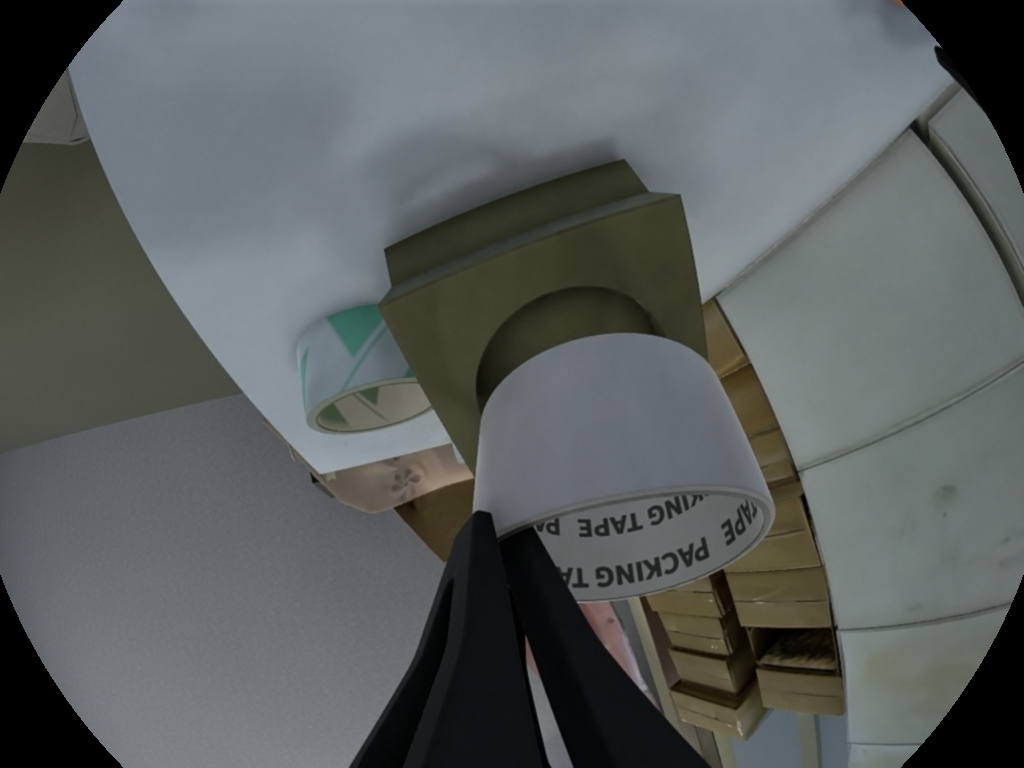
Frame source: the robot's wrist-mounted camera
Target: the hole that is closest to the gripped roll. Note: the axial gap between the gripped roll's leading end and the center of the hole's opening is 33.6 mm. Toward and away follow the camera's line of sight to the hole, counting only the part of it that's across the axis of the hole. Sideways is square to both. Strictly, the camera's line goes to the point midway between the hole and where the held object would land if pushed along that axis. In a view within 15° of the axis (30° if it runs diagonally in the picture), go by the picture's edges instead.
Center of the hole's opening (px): (579, 386)
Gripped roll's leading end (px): (605, 433)
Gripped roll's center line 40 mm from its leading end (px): (623, 545)
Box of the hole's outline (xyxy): [476, 286, 670, 465]
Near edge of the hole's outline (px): (532, 299)
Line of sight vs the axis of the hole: 33 degrees
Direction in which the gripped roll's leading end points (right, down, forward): [0.02, -0.69, 0.73]
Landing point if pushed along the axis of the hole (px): (580, 385)
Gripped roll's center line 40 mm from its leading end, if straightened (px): (649, 523)
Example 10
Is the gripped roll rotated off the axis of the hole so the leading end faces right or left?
Right
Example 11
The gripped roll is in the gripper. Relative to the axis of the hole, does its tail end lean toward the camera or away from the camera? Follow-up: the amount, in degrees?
Away, 10 degrees
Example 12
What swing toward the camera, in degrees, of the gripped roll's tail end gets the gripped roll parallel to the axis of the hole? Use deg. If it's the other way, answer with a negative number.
10
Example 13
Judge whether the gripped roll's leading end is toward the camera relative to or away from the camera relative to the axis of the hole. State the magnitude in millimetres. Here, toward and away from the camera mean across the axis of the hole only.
Toward, 0.5 mm
